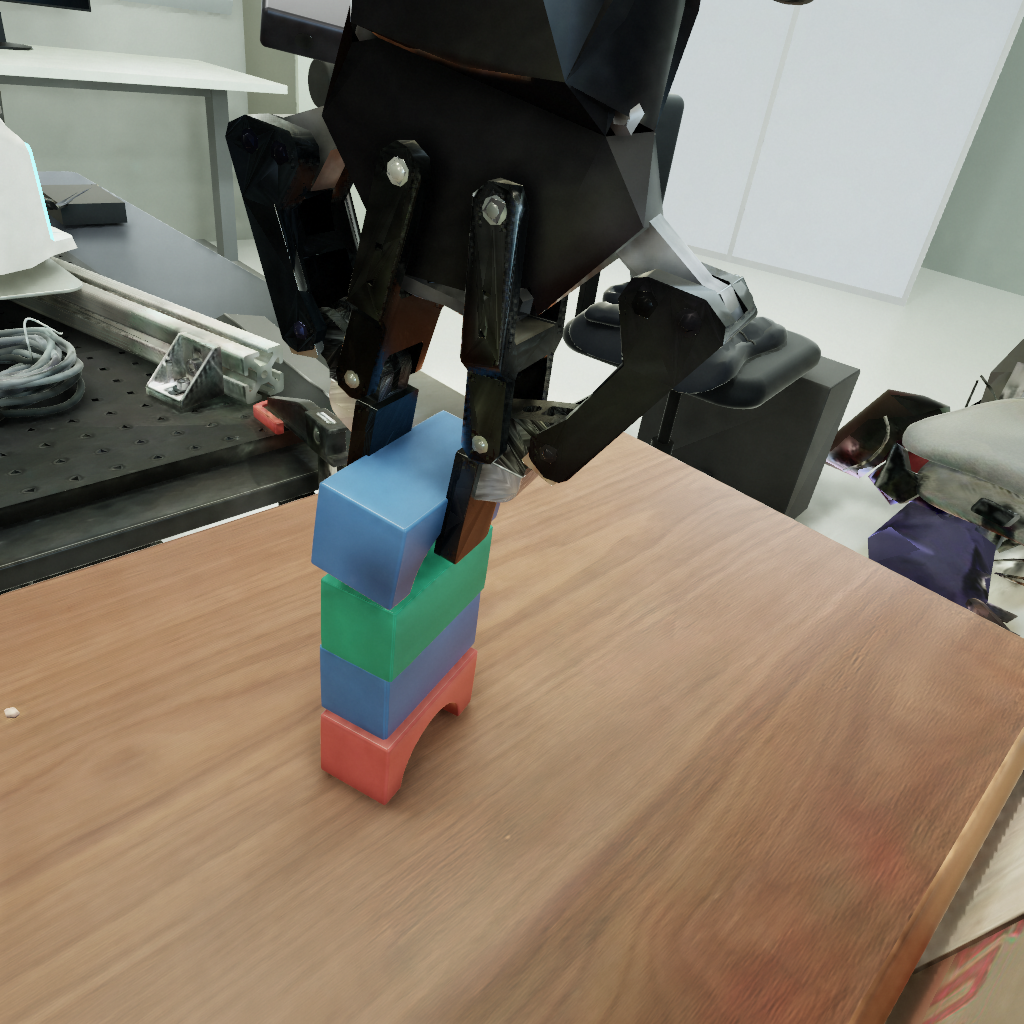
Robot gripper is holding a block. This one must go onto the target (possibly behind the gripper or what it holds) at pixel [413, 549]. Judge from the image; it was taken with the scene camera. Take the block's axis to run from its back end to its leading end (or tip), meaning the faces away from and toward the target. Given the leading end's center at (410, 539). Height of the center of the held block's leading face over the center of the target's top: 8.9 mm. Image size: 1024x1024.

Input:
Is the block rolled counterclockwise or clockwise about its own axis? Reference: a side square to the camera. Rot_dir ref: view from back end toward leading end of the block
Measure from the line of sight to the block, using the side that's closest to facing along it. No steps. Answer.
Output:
clockwise
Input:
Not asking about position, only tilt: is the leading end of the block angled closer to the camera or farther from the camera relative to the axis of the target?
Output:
farther
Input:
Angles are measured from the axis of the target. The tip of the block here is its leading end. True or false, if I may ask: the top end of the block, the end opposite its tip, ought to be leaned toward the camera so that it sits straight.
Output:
False
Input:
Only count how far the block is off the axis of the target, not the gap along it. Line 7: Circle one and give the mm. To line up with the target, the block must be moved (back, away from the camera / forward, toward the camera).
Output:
Back, away from the camera, 7 mm
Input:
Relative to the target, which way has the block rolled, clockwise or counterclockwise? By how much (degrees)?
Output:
1° clockwise
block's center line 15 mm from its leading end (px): (418, 501)
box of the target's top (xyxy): [317, 497, 495, 615]
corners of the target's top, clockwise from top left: (317, 578), (427, 497), (495, 525), (395, 615)
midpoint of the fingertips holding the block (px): (414, 521)
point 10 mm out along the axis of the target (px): (415, 524)
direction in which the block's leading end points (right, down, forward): [-0.23, 0.78, 0.58]
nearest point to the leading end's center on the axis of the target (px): (414, 527)
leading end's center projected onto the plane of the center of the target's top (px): (409, 561)
